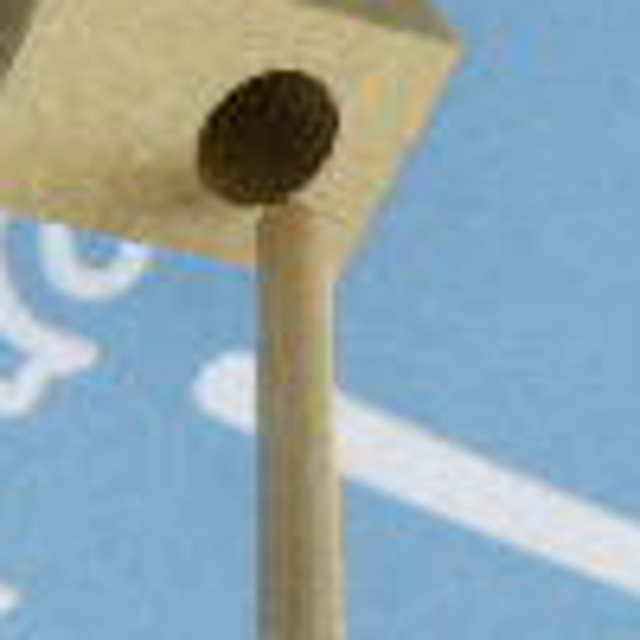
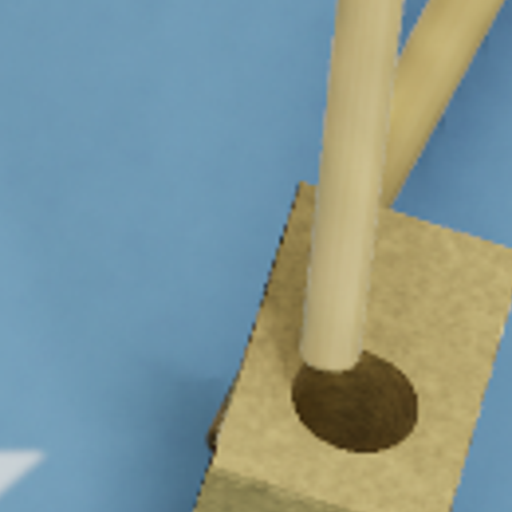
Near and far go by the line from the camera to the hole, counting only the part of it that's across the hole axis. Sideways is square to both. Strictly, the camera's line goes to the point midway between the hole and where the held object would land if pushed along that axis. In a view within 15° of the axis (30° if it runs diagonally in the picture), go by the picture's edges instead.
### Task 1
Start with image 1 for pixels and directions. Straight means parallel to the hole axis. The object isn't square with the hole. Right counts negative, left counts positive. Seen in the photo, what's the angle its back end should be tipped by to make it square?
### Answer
-20°
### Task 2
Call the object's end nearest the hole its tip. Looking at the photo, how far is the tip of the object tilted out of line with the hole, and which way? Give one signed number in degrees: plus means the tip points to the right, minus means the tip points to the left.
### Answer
20°
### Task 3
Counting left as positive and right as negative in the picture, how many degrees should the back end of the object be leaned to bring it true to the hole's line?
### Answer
-20°
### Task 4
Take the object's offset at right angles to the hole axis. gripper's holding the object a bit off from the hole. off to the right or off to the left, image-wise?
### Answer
to the left
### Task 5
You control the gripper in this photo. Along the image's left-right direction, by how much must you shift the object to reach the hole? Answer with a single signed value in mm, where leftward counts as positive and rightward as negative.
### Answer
-2 mm
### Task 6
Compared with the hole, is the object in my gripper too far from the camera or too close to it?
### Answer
It's too far from the camera.
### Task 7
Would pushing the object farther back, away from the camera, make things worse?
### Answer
Yes
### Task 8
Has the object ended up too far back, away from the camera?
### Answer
Yes
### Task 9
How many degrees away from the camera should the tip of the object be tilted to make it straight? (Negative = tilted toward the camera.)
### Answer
-12°
